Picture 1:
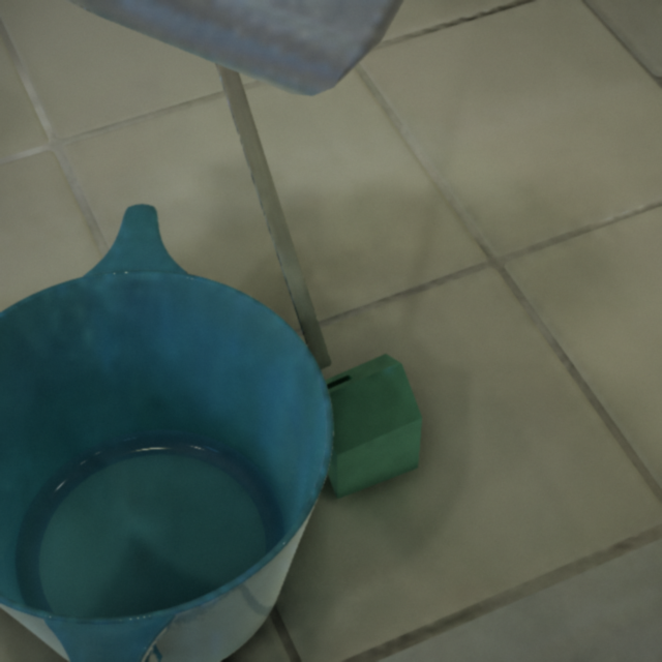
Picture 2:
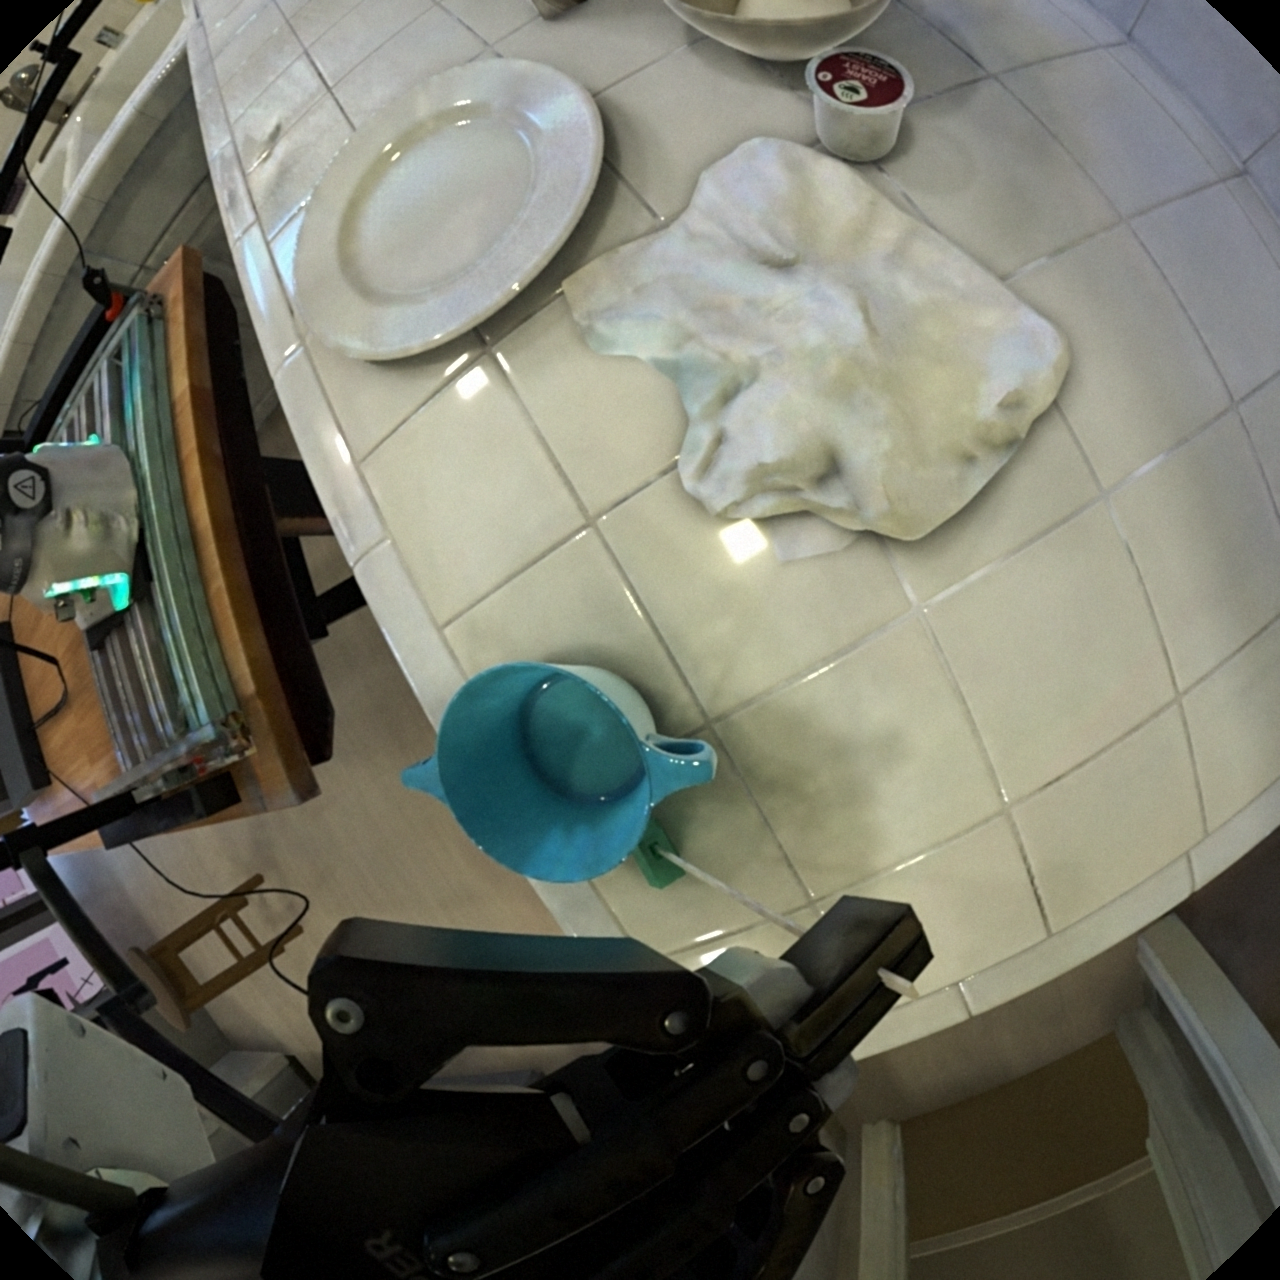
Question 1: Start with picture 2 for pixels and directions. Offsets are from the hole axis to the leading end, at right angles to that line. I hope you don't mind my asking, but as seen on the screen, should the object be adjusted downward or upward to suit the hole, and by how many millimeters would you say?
Downward, 0.9 mm
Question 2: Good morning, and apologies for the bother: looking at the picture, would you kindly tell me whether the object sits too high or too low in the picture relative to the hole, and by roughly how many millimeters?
Too high, by 0.9 mm
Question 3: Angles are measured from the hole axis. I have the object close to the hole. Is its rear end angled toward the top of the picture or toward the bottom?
Bottom
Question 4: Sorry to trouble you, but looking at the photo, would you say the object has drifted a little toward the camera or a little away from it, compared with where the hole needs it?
toward
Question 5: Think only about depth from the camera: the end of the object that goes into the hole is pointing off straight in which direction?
Away from the camera
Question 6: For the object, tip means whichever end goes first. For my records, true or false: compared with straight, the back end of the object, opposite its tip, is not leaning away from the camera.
True
